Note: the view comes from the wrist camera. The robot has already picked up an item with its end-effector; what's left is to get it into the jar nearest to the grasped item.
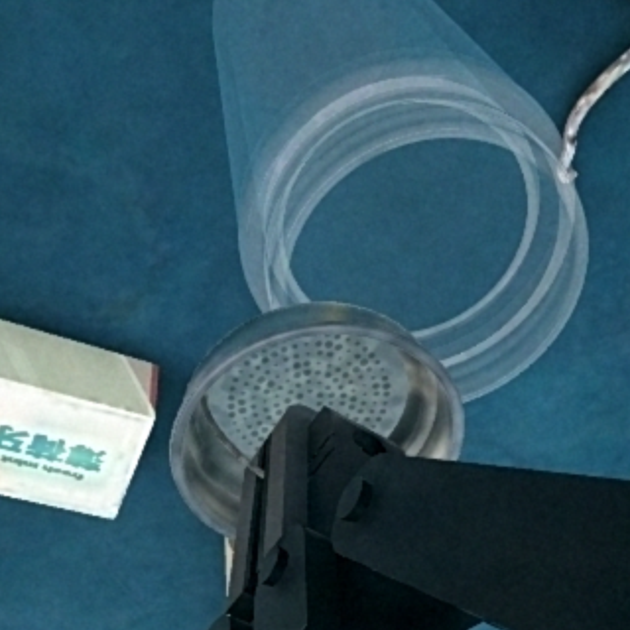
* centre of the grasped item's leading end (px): (309, 399)
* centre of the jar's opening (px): (434, 285)
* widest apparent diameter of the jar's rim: 302 px
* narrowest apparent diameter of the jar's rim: 249 px
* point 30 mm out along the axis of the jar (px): (480, 381)
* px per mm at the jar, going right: 5.6
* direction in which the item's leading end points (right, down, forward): [-0.18, -0.61, 0.77]
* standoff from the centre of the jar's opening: 3.2 mm
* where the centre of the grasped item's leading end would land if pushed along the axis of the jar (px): (307, 389)

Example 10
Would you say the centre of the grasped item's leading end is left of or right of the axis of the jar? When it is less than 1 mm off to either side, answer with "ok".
left

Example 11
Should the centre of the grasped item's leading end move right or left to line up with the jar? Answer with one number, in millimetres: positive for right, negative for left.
28.2

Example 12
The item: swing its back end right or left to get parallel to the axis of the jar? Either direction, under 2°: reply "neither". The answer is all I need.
neither

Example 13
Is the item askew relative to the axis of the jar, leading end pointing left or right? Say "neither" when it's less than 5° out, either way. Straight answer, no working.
neither

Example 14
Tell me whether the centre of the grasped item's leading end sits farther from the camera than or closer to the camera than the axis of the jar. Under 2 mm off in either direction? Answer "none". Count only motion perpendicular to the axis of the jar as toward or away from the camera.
farther

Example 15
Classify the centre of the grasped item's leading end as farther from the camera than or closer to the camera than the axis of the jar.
farther
